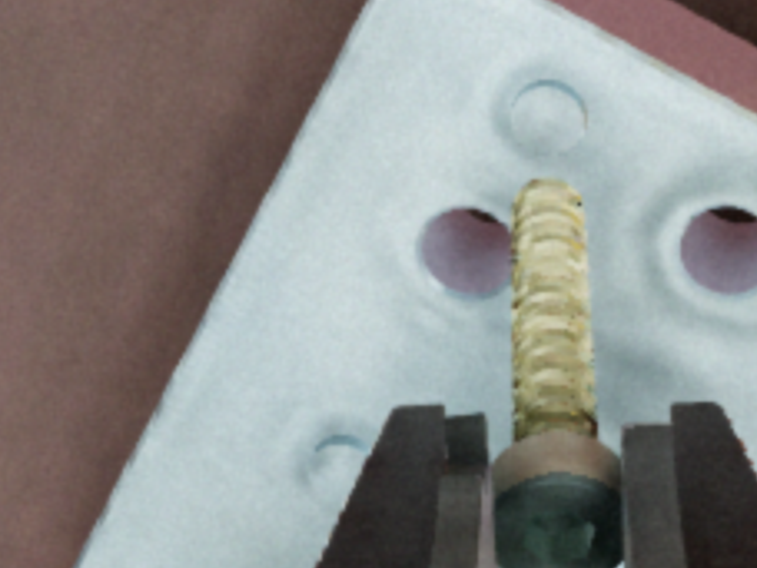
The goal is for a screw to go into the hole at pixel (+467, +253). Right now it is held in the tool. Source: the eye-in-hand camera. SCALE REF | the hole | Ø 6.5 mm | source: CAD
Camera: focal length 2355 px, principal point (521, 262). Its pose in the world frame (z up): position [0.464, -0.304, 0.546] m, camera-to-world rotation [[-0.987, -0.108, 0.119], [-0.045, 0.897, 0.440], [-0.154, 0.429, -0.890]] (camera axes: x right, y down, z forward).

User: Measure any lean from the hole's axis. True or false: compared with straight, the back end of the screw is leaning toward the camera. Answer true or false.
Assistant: false
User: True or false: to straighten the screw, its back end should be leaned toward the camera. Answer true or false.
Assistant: true
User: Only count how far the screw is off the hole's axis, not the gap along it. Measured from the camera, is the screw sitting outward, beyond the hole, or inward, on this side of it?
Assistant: Inward
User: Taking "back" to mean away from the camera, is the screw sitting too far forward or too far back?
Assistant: too far forward
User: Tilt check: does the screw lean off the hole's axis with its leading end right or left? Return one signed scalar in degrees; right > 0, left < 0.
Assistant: -11
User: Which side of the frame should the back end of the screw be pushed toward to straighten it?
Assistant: Left
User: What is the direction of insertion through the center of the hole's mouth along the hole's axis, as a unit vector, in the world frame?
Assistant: [0.00, 0.00, -1.00]
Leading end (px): (547, 199)
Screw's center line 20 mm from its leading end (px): (554, 379)
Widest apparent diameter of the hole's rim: 96 px
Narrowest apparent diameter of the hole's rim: 84 px
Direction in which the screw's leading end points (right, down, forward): [-0.01, -0.55, 0.84]
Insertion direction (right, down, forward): [0.15, -0.43, 0.89]
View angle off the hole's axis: 27°
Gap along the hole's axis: 3.5 mm
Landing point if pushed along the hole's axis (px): (555, 178)
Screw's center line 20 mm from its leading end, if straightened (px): (498, 338)
